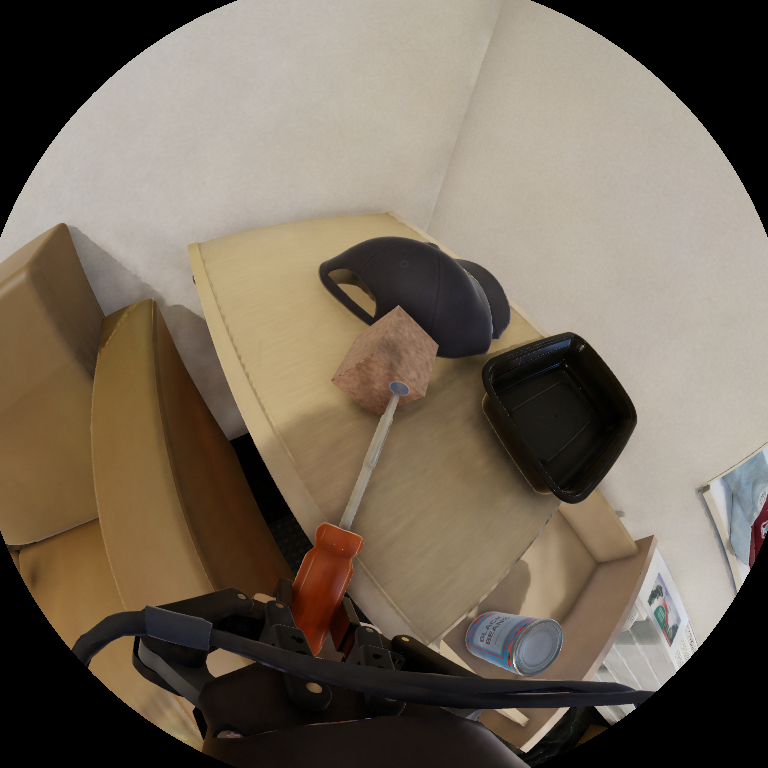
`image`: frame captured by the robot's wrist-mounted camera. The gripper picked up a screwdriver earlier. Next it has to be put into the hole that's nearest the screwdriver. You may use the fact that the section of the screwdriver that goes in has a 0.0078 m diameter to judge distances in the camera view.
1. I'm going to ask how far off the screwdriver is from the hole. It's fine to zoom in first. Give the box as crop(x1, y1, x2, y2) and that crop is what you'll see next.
crop(350, 330, 450, 430)
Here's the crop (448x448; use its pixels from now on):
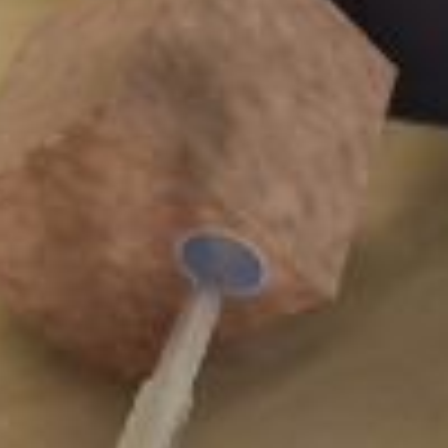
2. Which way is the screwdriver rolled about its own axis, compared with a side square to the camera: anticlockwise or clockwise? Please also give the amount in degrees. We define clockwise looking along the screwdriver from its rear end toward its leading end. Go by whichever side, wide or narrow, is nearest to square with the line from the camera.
Unclear from this view: somewhere between 39° clockwise and 4° clockwise. A closer look or another angle would help.
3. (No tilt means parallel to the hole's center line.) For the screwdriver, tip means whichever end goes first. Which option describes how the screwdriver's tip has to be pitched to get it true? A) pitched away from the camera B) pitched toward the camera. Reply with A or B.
A
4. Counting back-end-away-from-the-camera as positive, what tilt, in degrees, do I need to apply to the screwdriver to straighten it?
-9 degrees
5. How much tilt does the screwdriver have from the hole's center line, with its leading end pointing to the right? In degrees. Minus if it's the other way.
1
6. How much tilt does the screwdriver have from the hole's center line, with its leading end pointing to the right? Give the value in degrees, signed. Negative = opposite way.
1
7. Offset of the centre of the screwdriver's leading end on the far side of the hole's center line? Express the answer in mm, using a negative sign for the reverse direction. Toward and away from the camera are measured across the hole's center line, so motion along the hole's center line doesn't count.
1.7
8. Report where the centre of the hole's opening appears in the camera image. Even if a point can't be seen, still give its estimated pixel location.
[221, 263]
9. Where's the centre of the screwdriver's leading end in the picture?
[214, 271]
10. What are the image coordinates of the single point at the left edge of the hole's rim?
[180, 248]
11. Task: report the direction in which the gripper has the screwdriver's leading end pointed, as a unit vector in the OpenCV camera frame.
[0.34, -0.81, 0.48]
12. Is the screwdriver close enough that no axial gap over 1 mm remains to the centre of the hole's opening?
yes
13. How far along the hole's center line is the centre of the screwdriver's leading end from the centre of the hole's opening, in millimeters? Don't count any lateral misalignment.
0.7 mm
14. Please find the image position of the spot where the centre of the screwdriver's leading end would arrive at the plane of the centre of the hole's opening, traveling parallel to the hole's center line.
[215, 268]
